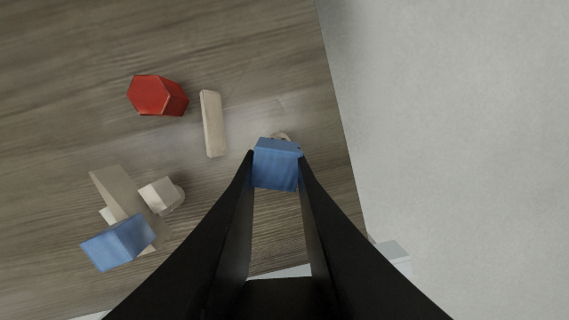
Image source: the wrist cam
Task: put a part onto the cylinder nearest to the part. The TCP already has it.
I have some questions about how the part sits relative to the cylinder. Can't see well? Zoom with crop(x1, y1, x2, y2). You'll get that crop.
crop(230, 110, 330, 210)
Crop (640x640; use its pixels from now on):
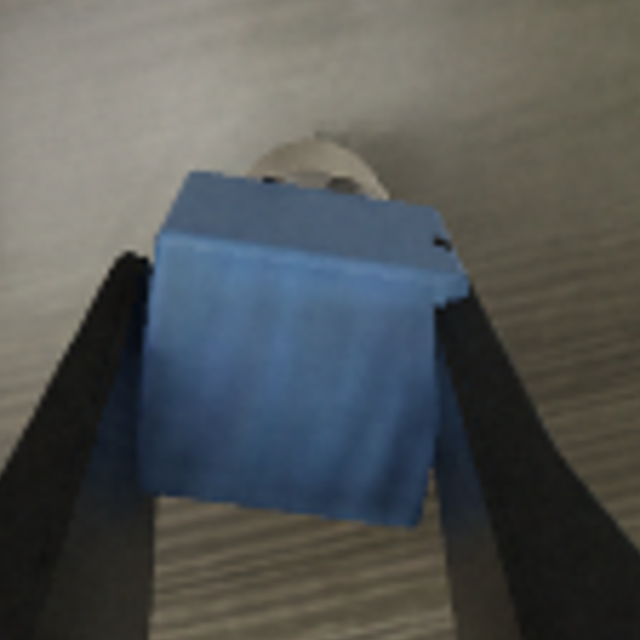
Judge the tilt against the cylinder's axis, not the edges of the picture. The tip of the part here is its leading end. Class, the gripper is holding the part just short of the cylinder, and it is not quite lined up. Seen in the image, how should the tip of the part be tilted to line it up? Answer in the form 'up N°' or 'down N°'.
down 7°
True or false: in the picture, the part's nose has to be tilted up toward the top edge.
False
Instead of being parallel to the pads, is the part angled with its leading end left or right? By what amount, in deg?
0 deg
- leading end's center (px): (298, 297)
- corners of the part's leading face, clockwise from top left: (188, 167), (441, 206), (400, 419), (161, 385)
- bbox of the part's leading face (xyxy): [161, 167, 441, 419]
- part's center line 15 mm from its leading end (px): (296, 339)
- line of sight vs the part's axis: 17 deg
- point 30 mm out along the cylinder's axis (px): (300, 341)
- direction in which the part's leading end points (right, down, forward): [-0.03, -0.31, 0.95]
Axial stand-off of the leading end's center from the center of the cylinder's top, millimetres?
Hard to tell from nearly end-on: roughly 0 to 16 mm. A side view would help.
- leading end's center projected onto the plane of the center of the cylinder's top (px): (298, 292)
